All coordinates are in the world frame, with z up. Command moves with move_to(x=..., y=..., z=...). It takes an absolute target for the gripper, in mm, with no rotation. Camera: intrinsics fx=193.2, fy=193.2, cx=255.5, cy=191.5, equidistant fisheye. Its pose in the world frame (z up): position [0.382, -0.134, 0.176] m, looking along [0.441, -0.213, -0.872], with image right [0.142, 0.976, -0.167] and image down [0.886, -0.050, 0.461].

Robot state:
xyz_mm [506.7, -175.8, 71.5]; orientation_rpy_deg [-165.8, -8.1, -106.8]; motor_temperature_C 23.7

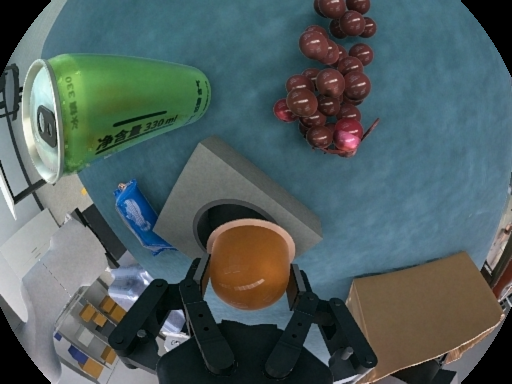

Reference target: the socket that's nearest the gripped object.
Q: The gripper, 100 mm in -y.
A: move_to(x=506.7, y=-275.8, z=71.5)
